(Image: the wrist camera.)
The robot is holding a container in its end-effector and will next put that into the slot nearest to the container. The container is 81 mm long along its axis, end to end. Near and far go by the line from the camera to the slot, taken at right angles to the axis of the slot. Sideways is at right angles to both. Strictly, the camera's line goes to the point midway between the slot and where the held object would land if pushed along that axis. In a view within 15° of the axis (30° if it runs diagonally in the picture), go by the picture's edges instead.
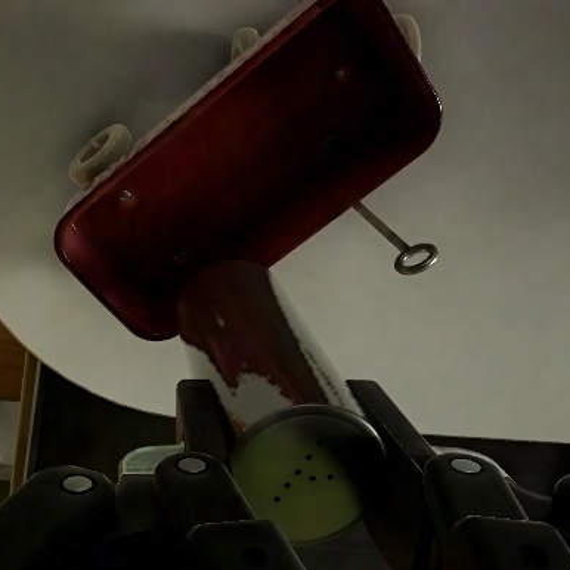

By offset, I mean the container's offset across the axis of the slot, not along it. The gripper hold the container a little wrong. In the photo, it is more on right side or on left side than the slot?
Left side
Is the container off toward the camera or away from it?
away
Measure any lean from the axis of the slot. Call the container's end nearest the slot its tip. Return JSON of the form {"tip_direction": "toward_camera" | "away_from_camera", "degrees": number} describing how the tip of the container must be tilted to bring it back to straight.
{"tip_direction": "toward_camera", "degrees": 7.0}
